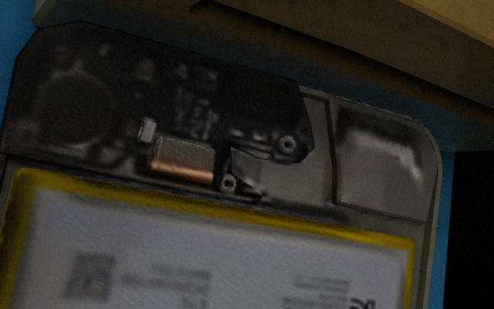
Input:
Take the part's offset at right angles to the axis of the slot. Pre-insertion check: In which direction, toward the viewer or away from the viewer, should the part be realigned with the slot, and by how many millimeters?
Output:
Away from the viewer, 4.8 mm

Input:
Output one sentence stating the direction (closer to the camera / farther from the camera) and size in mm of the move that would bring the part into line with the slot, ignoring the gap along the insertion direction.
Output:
Move it 4.8 mm farther from the camera.

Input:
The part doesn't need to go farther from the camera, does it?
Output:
Yes, it does.

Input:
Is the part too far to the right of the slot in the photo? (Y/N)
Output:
N

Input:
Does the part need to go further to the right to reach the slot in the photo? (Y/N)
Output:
Y
